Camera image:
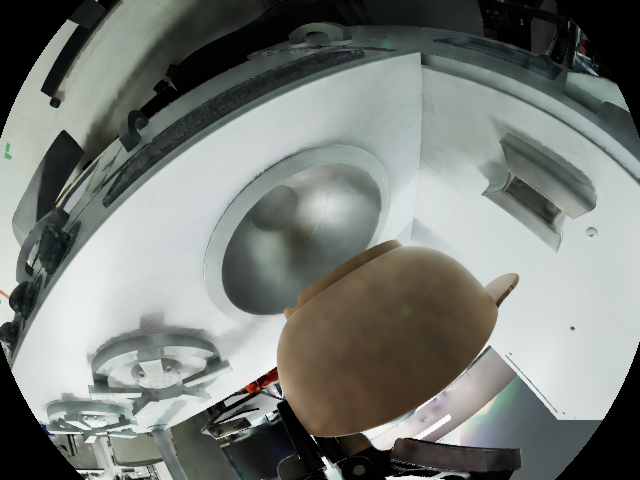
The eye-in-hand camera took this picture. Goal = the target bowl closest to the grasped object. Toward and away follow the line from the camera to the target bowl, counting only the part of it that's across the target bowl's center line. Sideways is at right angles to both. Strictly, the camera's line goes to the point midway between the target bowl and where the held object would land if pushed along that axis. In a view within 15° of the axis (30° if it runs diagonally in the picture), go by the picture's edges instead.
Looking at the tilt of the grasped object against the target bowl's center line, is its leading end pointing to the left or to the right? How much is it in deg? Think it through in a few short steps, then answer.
Leading end at x=343, y=280
50 mm back along its center line: x=391, y=355
If it were straight, that would be at x=405, y=348
The difference has a component of 15.9 px to the left
At about 1.97 px/mm, that's 15.9 / 1.97 = 8.1 mm
Its rear end leans asin(8.1 / 50) = 9° that way, so its leading end points to the right
=> Right, 9°
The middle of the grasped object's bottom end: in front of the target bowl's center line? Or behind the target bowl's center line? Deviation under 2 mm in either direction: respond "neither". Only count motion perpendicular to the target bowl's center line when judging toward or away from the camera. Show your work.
Leading end at x=343, y=280, target bowl at x=313, y=253
Gap along the axis ≈ 45.4 mm
Pushed straight in, it lands at x=300, y=233
Its miss has a component of 22.8 px toward the viewer
Scale that way ≈ 0.84 px/mm
Offset = 22.8 / 0.84 = 27.1 mm
=> In front
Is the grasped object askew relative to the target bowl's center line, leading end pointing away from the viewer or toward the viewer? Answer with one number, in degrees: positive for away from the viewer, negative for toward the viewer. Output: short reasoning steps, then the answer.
If it were straight, the grasped object would be seen about 66° from end-on
It's seen about 80° from end-on
Its rear end leans 80 - 66 = 14° away from the viewer, so its leading end points toward the viewer
=> -14
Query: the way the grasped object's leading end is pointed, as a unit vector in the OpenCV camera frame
[-0.50, -0.79, 0.36]
